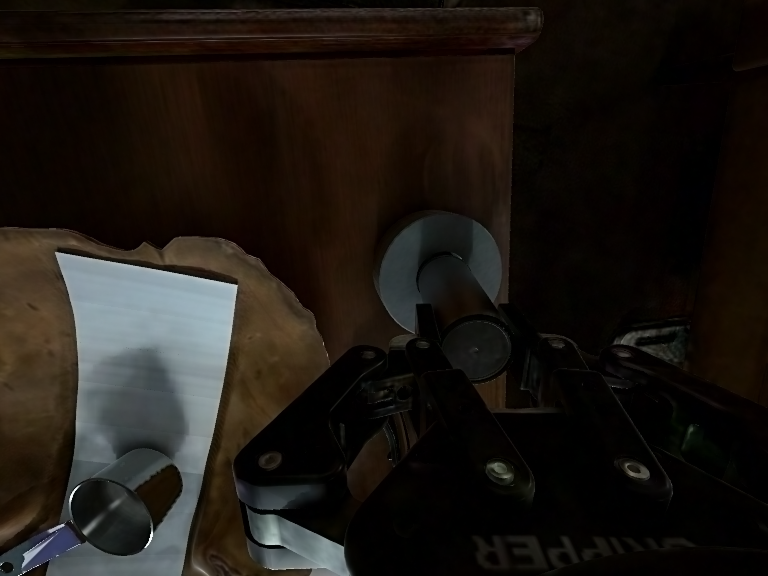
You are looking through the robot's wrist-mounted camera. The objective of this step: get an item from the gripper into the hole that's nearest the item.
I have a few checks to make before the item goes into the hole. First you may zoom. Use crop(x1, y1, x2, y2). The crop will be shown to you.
crop(380, 180, 600, 400)
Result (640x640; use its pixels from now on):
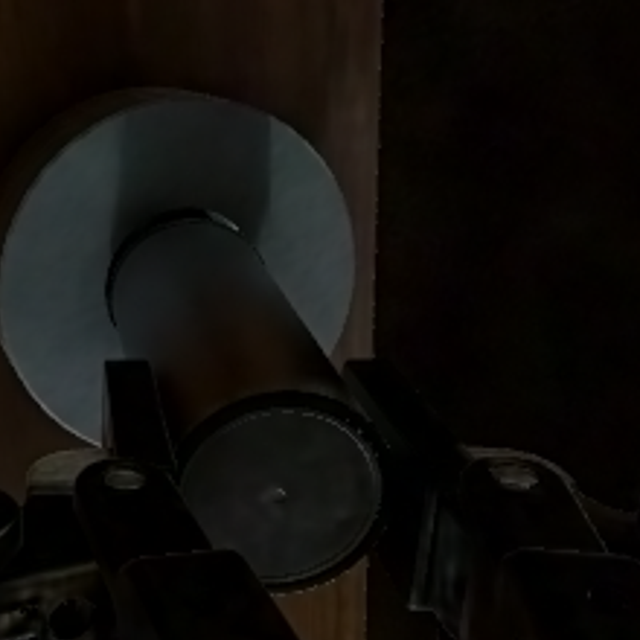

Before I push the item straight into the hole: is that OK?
No. Swing the item's rear end 10 degrees right and 5 degrees up in the image, pivoting on its leading end. Move the item 0.7 mm right. Then push it straight in.
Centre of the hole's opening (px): (182,286)
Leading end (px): (188,294)
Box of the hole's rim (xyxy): [105, 207, 257, 361]
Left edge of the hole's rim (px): (105,289)
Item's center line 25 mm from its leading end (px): (209,341)
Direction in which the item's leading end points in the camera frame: [0.00, -0.37, 0.93]
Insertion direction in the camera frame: [-0.17, -0.27, 0.95]
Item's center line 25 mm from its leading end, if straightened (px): (233,328)
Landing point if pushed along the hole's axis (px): (179,287)
